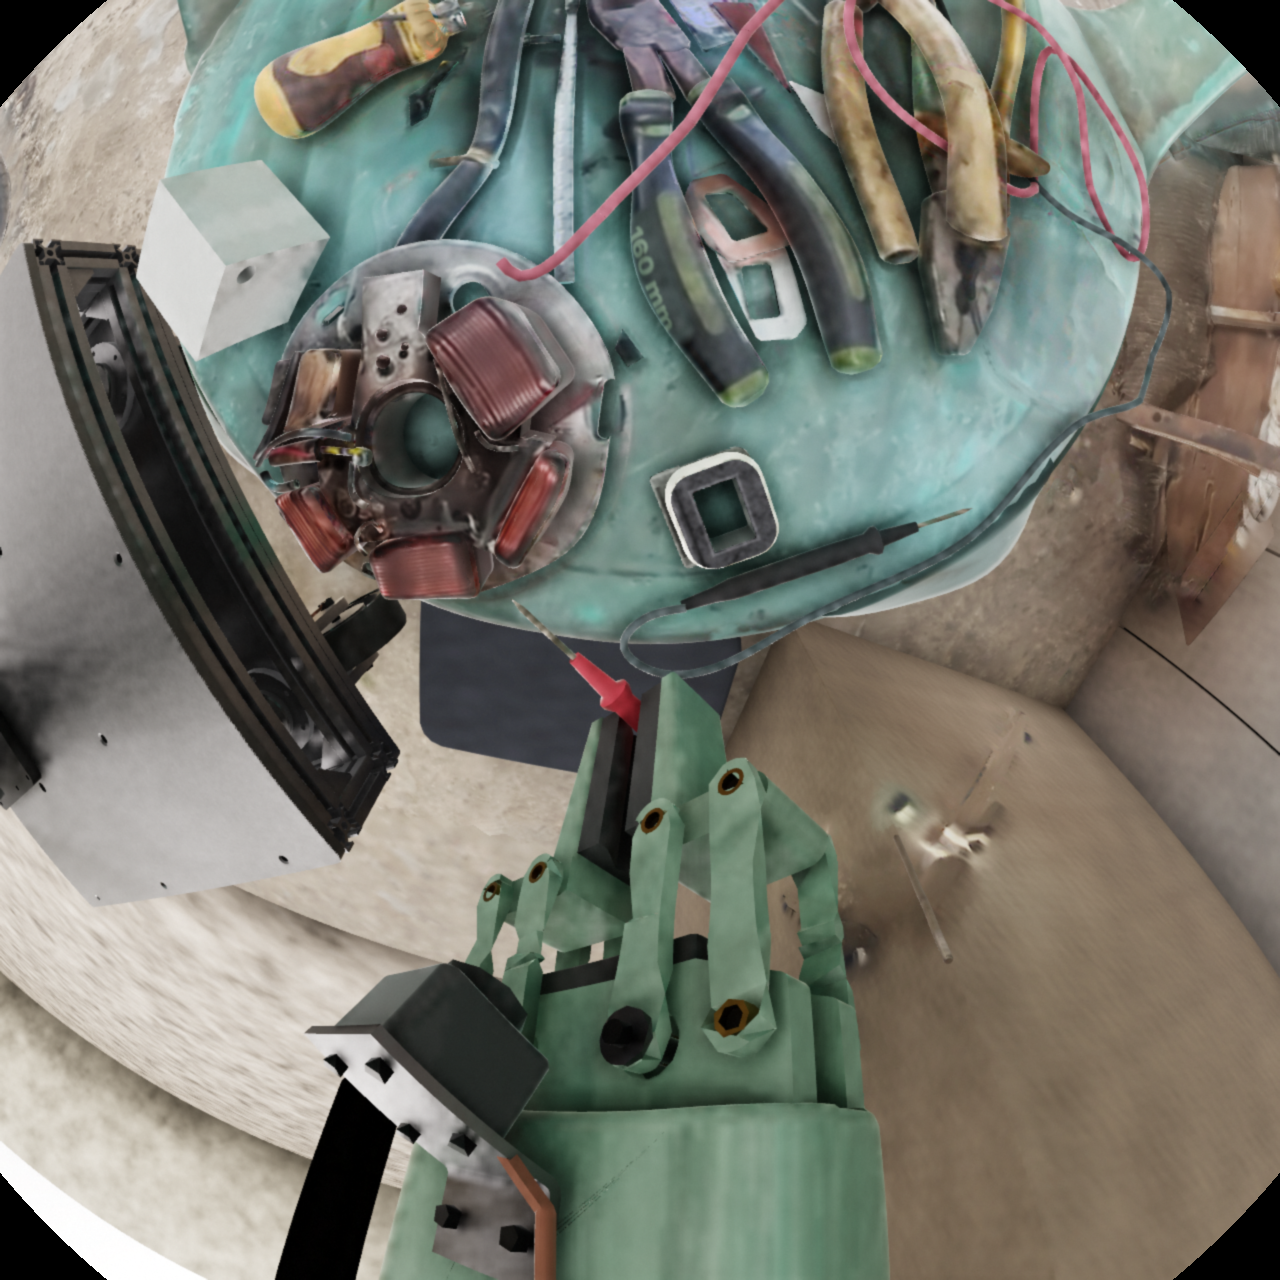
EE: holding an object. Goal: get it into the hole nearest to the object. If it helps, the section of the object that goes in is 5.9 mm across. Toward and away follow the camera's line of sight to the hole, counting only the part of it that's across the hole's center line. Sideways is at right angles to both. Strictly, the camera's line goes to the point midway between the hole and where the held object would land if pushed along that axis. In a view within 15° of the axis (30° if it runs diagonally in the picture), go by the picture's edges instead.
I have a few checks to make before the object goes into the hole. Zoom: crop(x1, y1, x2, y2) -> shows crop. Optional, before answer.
crop(80, 200, 660, 780)
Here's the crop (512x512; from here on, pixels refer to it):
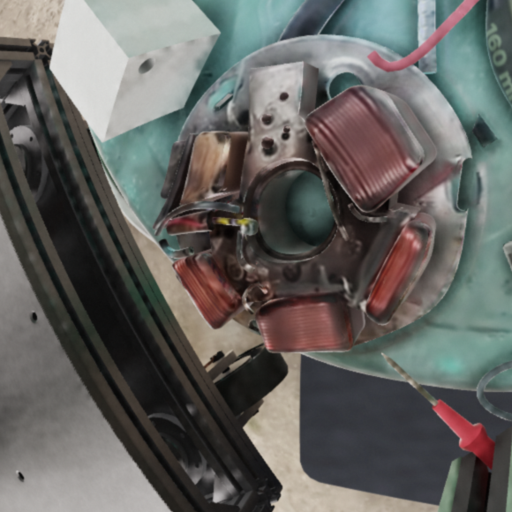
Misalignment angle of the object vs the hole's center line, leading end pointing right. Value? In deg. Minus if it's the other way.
-5
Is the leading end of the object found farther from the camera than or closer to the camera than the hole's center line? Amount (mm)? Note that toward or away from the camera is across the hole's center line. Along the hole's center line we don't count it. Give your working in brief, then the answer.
Leading end at [380, 351], hole at [146, 65]
Gap along the axis ≈ 126.5 mm
Pushed straight in, it lands at [134, 62]
Its miss has a component of 10.5 px closer to the camera
Scale that way ≈ 1.52 px/mm
Offset = 10.5 / 1.52 = 6.9 mm
So: Closer, 6.9 mm
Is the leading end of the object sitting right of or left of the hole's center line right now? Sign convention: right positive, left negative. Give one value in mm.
-2.5
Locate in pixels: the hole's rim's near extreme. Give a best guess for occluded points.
[143, 61]
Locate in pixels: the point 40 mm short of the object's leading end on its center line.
[471, 436]
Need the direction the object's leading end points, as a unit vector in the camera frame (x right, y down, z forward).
[-0.67, -0.66, -0.35]
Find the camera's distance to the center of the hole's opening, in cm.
19.0 cm
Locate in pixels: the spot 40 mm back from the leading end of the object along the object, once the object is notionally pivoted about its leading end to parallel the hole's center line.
[464, 443]
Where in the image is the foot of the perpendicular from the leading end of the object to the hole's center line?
[384, 344]
